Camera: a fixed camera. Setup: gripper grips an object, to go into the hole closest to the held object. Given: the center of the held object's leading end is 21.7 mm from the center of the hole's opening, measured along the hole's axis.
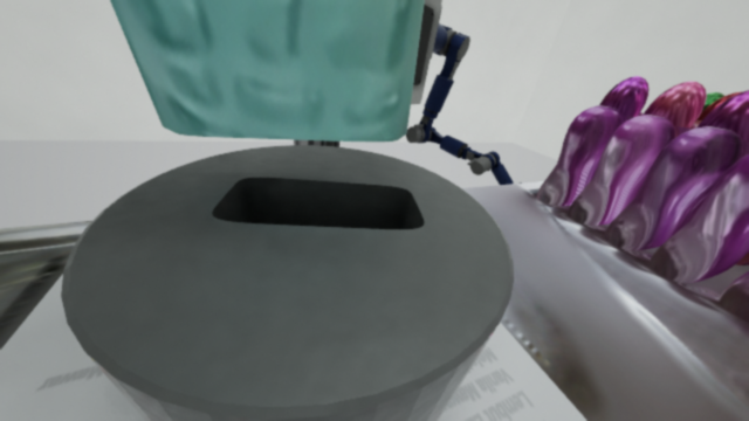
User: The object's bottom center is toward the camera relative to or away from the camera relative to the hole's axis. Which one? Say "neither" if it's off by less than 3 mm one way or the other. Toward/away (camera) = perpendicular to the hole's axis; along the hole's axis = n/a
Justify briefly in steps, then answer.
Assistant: Bottom at [298, 125], hole at [327, 200]
Gap along the axis ≈ 21.7 mm
Pushed straight in, it lands at [300, 192]
Its miss has a component of 8.1 px away from the camera
Scale that way ≈ 1.49 px/mm
Offset = 8.1 / 1.49 = 5.4 mm
Final answer: Away
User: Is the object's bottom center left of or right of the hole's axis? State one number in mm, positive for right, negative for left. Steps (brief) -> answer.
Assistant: Bottom at [298, 125], hole at [327, 200]
Gap along the axis ≈ 21.7 mm
Pushed straight in, it lands at [300, 192]
Its miss has a component of 26.2 px left
Scale that way ≈ 3.15 px/mm
Offset = 26.2 / 3.15 = 8.3 mm
Final answer: -8.3
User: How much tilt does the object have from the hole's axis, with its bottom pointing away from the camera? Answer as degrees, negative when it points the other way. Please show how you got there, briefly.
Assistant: If it were straight, the object would be seen about 76° from end-on
It's seen about 74° from end-on
Its top leans 76 - 74 = 2° toward the camera, so its bottom points away from the camera
Final answer: +2
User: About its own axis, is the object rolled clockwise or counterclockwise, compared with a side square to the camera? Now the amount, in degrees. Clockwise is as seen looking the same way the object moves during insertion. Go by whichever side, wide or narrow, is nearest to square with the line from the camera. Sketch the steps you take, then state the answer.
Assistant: Across its bottom, its midline runs from [187, 121] to [400, 129]
Square to the camera, that would run from [177, 127] to [395, 123]
So it's rolled about 12° clockwise
Final answer: Clockwise, 12 degrees
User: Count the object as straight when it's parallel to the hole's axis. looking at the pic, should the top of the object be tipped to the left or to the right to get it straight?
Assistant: right
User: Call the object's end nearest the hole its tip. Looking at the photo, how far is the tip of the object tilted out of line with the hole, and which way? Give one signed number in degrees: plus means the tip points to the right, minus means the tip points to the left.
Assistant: 4°
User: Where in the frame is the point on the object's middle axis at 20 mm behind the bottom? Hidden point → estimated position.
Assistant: [288, 40]
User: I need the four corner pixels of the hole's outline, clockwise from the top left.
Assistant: [242, 175], [409, 187], [429, 231], [202, 221]
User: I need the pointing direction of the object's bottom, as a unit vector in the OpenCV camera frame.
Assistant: [-0.06, 0.82, 0.56]
